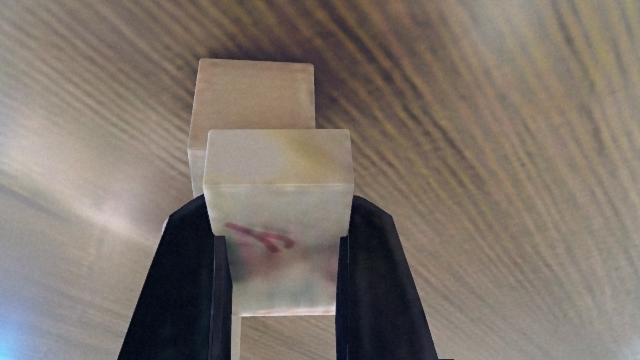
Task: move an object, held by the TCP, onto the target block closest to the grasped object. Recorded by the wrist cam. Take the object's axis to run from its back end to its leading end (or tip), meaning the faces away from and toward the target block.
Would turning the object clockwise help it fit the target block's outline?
Yes.
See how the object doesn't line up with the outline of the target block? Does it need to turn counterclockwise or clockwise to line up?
clockwise
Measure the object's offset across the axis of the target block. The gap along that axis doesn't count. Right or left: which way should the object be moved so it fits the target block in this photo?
left
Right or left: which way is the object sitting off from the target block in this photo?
right
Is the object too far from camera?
Yes
